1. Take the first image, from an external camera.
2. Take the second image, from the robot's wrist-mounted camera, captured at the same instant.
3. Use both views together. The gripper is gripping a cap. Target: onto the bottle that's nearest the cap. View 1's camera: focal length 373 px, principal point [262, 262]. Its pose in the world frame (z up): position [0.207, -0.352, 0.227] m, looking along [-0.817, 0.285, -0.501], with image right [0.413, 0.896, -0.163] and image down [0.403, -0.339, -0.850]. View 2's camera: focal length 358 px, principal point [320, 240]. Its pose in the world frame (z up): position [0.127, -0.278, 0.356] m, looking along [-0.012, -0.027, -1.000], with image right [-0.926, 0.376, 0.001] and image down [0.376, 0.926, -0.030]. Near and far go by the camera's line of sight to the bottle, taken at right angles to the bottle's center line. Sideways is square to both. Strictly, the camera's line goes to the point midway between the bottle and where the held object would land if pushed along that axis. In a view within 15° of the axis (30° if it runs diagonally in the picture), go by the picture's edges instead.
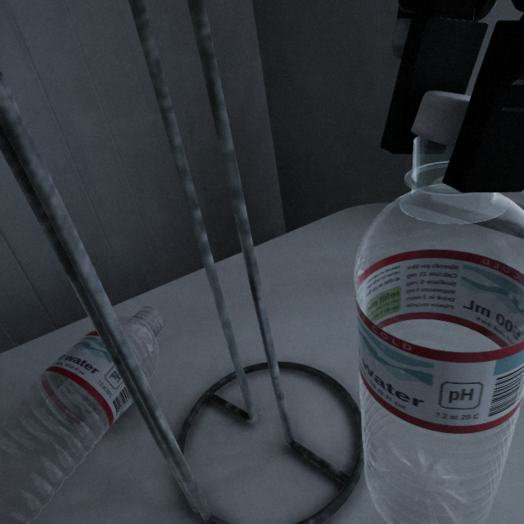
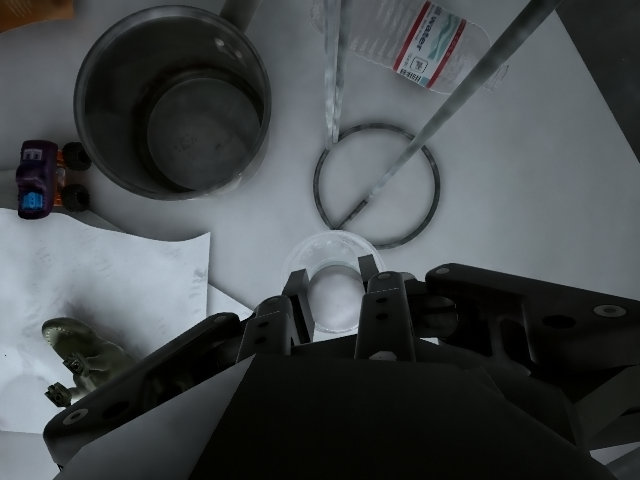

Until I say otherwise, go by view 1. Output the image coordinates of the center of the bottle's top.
[453, 174]

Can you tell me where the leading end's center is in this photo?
[458, 140]

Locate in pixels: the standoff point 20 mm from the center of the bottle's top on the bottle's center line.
[460, 105]

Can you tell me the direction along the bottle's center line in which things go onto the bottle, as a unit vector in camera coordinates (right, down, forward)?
[0.16, 0.85, 0.50]

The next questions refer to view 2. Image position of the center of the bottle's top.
[336, 289]

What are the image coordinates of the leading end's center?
[337, 293]

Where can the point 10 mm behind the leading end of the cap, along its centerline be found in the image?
[337, 302]

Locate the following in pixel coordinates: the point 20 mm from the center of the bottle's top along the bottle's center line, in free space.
[339, 295]

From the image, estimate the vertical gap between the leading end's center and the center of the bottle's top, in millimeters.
10.5

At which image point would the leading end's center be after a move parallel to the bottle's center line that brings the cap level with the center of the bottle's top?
[336, 290]

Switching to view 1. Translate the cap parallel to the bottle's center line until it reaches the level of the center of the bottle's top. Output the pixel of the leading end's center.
[455, 174]

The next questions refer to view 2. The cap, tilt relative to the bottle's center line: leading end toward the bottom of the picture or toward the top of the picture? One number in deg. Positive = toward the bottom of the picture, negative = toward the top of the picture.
-17

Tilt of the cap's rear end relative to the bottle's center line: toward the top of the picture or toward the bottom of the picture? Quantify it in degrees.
17° down
